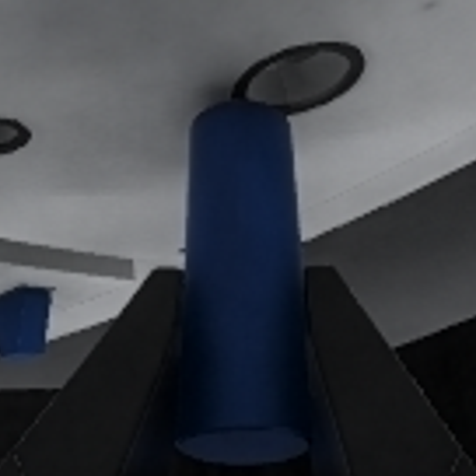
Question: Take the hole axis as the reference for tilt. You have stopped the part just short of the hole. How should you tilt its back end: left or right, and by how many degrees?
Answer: Right, 8.2°

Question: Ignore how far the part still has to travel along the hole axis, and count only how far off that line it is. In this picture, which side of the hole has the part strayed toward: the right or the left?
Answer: It has strayed toward the left.

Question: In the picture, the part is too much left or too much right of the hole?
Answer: Too much left

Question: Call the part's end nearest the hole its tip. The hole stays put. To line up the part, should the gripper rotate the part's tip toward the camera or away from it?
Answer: Rotate the tip 16.8° toward the camera.
